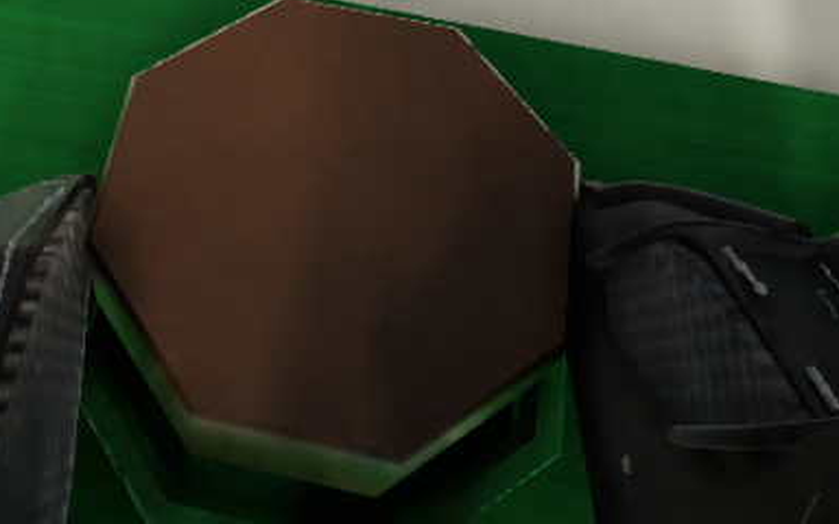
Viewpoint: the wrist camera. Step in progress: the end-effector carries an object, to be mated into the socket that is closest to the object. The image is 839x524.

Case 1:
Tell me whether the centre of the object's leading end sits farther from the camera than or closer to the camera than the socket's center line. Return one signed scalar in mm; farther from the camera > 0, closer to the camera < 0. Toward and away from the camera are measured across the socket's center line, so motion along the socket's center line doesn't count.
2.1

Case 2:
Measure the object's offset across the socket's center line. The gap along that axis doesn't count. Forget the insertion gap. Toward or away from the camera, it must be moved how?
Toward the camera

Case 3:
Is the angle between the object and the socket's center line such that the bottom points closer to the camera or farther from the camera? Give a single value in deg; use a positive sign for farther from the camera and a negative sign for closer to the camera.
1
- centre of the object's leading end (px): (318, 266)
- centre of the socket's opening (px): (313, 290)
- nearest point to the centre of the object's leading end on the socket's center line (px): (314, 285)
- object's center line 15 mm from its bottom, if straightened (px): (334, 208)
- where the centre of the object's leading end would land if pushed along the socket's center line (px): (316, 272)
